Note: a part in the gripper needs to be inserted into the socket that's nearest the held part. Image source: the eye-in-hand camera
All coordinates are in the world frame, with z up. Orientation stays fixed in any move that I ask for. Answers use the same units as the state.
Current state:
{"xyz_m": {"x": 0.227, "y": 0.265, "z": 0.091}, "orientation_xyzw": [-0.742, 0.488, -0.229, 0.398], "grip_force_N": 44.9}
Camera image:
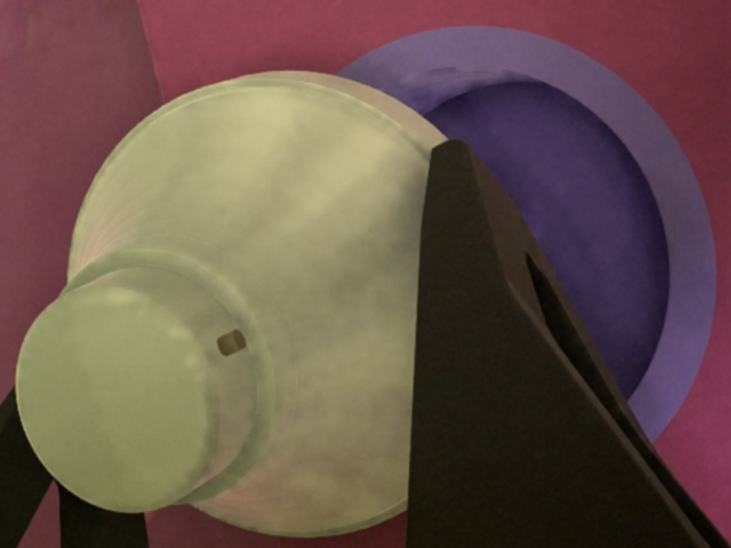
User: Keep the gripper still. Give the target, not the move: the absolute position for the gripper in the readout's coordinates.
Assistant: {"x": 0.227, "y": 0.265, "z": 0.091}
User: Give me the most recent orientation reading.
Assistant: [-0.742, 0.488, -0.229, 0.398]
